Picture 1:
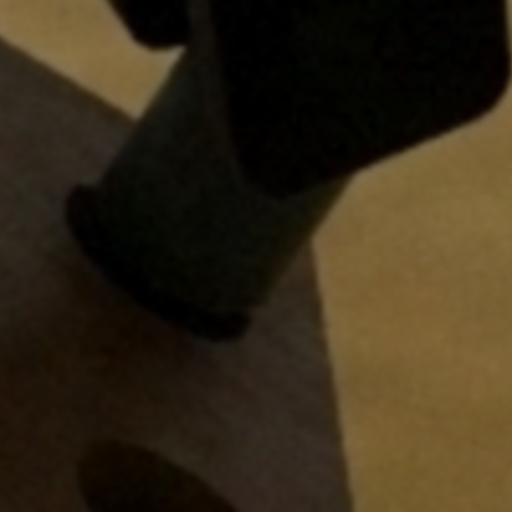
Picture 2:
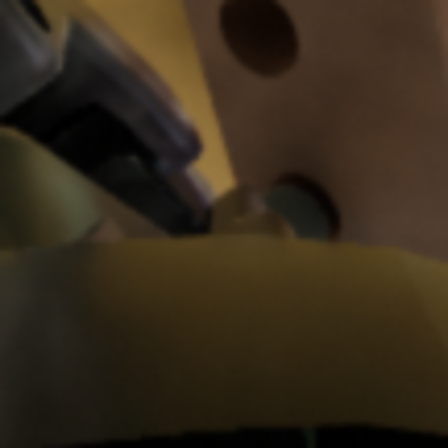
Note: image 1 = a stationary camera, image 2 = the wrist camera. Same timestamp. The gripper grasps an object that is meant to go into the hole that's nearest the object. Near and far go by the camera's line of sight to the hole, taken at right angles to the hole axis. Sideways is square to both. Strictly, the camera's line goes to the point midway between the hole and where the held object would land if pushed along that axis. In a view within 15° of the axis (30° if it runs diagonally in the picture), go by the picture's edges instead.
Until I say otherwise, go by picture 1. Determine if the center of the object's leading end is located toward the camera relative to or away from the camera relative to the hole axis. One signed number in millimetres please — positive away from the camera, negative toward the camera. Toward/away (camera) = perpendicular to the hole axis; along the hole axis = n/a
1.5

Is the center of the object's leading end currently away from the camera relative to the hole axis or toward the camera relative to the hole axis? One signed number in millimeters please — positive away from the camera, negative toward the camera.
1.5

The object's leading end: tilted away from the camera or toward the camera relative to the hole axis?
Away

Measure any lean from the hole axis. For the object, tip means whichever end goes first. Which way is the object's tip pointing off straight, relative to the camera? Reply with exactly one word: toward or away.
away

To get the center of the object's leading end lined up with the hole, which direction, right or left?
Left

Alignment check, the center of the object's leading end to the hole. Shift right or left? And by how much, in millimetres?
Left, 0.7 mm

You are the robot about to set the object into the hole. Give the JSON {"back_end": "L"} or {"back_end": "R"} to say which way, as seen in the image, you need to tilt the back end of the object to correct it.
{"back_end": "R"}

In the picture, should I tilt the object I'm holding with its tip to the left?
Yes
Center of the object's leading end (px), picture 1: (176,254)
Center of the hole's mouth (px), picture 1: (157,262)
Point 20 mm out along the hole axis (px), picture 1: (310,64)
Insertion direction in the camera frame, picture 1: [-0.58, 0.68, 0.44]
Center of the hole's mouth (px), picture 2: (303,210)
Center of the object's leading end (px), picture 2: (297,217)
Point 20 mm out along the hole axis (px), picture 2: (239,267)
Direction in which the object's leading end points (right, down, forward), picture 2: [0.56, -0.54, 0.63]
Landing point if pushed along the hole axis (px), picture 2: (300,214)
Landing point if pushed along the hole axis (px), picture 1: (169,262)

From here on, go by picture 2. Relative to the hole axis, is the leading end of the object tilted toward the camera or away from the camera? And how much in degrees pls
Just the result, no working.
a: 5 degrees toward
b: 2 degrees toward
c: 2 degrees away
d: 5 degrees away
d

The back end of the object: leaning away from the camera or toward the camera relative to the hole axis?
Toward
